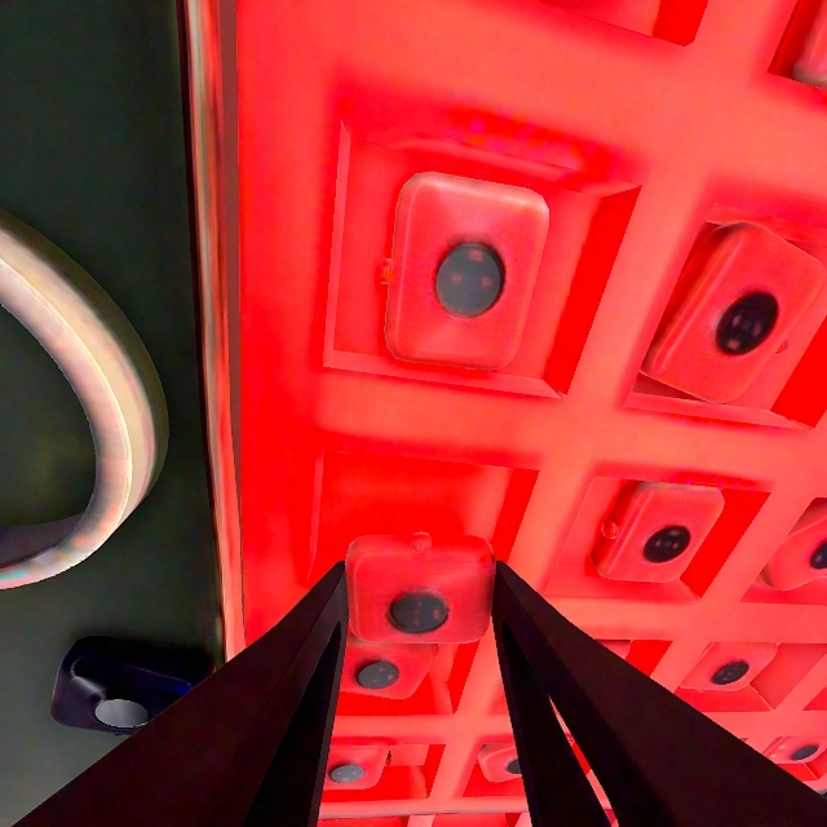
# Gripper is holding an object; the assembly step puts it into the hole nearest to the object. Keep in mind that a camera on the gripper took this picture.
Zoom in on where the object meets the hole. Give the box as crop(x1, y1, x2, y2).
crop(240, 340, 640, 740)
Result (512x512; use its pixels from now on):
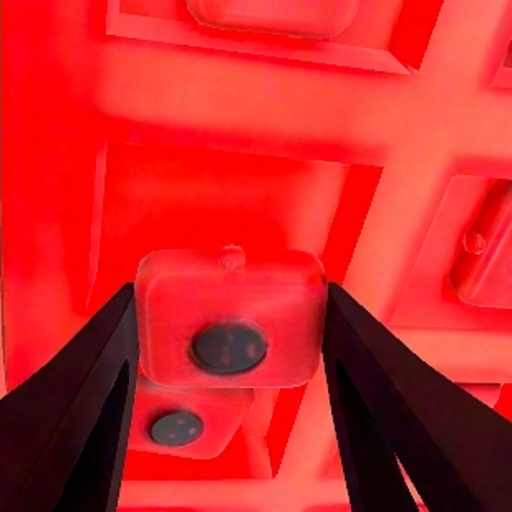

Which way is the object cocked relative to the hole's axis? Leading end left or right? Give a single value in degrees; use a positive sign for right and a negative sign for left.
5

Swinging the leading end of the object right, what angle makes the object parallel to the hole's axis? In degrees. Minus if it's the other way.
-5

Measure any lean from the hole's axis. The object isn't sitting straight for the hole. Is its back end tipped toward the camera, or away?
Toward

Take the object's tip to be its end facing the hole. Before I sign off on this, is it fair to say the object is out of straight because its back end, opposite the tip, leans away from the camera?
No

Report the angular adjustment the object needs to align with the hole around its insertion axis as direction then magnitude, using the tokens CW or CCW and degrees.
CW 9

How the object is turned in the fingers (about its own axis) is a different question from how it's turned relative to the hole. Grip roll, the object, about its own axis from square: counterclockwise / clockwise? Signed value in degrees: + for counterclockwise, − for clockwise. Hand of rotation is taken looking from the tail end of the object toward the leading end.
-1

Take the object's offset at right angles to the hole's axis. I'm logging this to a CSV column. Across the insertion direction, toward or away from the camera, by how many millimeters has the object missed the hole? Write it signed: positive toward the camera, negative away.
-14

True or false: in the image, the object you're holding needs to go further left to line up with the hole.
False

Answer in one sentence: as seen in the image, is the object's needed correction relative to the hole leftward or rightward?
Its needed correction is rightward.

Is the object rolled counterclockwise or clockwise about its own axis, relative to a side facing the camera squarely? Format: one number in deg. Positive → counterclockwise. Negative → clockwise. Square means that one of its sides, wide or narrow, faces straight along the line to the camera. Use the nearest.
-2
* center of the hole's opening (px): (228, 242)
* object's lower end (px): (230, 305)
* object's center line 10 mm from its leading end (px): (230, 343)
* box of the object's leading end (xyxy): [136, 244, 326, 359]
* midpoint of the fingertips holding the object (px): (230, 304)
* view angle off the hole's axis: 42°
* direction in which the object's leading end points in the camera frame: [0.00, -0.37, 0.93]
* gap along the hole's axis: 5 mm
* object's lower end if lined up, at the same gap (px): (230, 258)
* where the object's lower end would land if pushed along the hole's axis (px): (227, 288)
